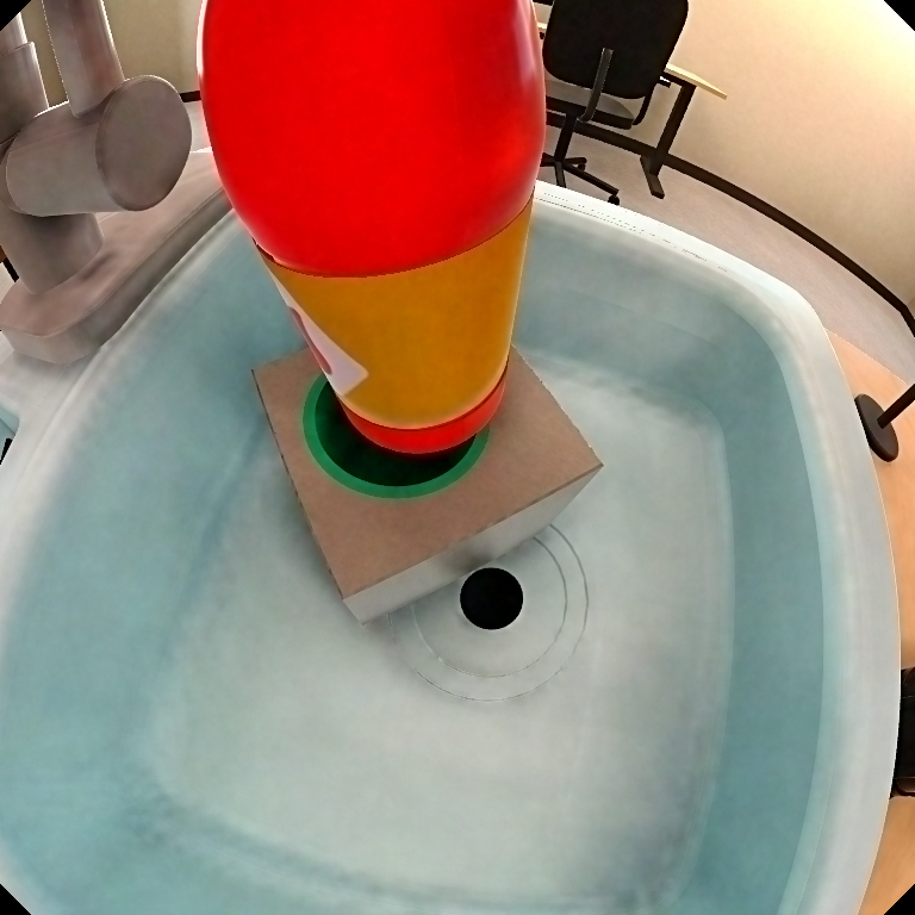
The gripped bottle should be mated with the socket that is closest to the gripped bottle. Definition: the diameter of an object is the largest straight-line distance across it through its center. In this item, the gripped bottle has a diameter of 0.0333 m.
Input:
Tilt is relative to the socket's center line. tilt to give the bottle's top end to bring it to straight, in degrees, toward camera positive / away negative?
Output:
-9°
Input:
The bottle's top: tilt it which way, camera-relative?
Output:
Away from the camera.
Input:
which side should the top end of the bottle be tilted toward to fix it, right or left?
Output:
right
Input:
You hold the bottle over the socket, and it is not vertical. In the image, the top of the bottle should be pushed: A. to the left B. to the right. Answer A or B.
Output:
B
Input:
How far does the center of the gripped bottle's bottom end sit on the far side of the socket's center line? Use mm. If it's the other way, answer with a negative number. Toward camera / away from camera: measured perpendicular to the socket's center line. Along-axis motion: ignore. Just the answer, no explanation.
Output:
4.6
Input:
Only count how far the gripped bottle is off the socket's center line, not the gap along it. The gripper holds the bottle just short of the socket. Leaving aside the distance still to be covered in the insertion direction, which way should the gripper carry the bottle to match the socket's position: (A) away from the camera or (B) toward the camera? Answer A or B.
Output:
B
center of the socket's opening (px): (396, 410)
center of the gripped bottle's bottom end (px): (421, 378)
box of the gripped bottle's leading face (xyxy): [342, 313, 503, 456]
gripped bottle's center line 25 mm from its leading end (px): (407, 298)
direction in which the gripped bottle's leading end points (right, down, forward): [0.01, 0.32, 0.95]
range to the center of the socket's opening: 8.9 cm
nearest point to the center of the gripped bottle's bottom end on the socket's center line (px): (397, 395)
